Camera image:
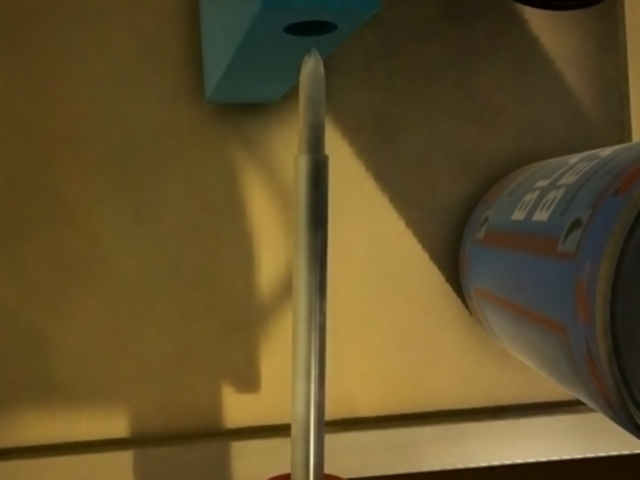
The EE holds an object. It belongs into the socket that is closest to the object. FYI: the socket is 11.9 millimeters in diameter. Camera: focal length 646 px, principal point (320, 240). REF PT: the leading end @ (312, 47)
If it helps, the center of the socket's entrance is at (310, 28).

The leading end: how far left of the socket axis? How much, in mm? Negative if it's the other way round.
-0.2
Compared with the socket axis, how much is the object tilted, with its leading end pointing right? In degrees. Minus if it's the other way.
4
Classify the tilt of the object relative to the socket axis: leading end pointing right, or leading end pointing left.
right
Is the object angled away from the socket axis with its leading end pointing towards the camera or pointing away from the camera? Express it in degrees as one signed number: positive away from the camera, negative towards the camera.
-4
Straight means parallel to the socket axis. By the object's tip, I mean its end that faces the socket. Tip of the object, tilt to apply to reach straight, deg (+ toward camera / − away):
-4°
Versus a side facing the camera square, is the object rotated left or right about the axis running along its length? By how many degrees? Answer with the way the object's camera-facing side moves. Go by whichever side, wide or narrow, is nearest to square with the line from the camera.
right, 16°
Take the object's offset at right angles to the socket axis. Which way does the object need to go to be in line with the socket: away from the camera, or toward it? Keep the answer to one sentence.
It needs to go away from the camera.
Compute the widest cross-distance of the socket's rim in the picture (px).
55 px
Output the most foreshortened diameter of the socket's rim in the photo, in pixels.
16 px
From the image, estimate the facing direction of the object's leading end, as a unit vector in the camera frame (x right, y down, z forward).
[0.01, -0.99, -0.11]
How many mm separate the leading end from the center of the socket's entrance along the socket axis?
5.2 mm
